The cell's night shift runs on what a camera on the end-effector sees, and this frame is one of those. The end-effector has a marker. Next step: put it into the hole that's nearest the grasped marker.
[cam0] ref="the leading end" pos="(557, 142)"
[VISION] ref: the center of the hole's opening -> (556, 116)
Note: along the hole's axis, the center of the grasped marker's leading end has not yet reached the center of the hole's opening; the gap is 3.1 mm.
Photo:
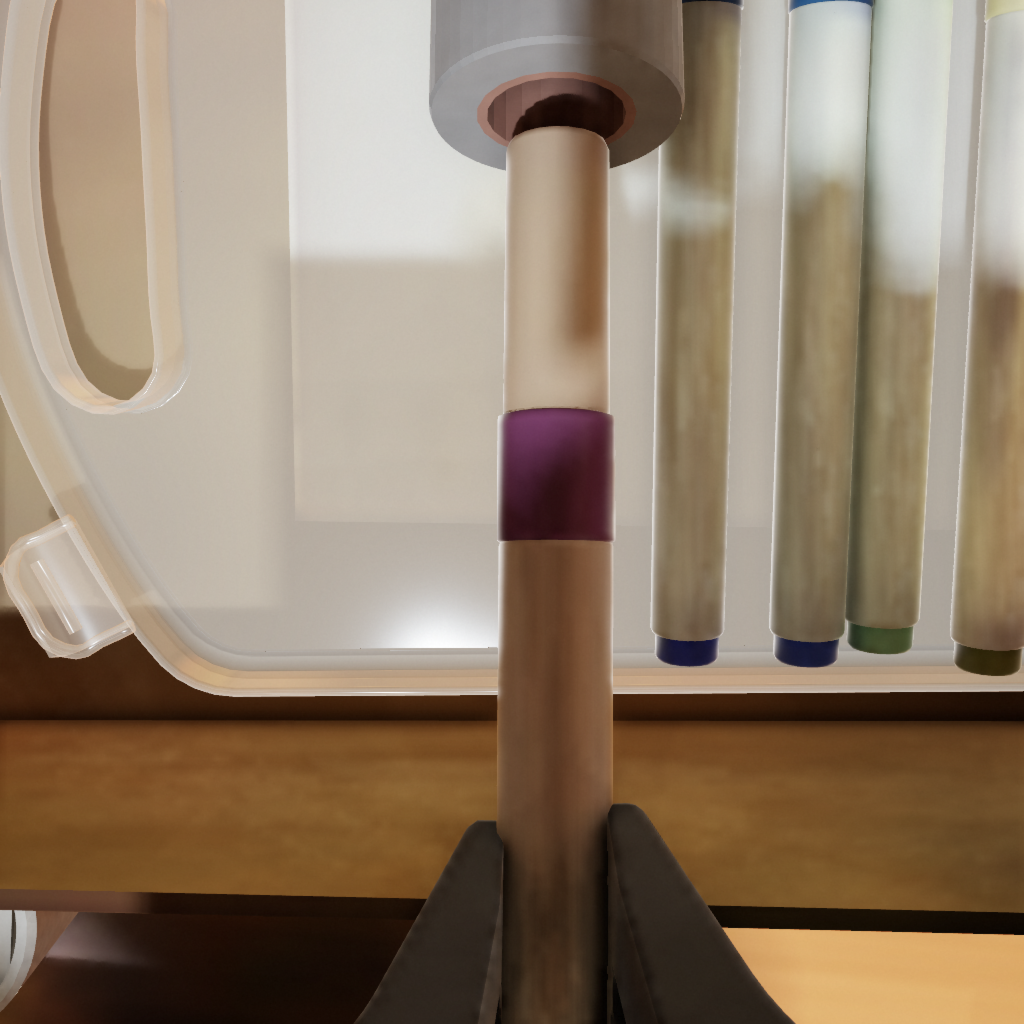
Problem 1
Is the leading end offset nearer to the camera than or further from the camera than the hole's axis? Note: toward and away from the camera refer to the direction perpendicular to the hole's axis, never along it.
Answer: Nearer

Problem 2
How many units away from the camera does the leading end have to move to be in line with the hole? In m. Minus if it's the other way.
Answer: +0.0007

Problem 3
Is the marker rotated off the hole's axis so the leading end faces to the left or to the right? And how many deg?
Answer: 0 degrees

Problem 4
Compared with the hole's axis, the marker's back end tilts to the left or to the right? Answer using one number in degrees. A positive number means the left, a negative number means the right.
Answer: 0

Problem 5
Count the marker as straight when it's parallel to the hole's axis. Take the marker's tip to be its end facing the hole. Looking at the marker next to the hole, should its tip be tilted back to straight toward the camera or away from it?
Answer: Its tip should be tilted back away from the camera.

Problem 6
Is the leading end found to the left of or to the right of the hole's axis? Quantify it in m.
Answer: Right, 0.0001 m
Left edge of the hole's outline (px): (486, 117)
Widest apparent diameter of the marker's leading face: 103 px
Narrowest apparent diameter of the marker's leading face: 40 px
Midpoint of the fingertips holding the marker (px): (552, 863)
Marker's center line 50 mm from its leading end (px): (555, 673)
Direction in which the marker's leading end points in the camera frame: [0.01, -1.00, 0.08]
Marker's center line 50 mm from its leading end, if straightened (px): (559, 673)
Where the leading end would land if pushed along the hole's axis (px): (557, 112)
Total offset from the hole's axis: 0.0007 m
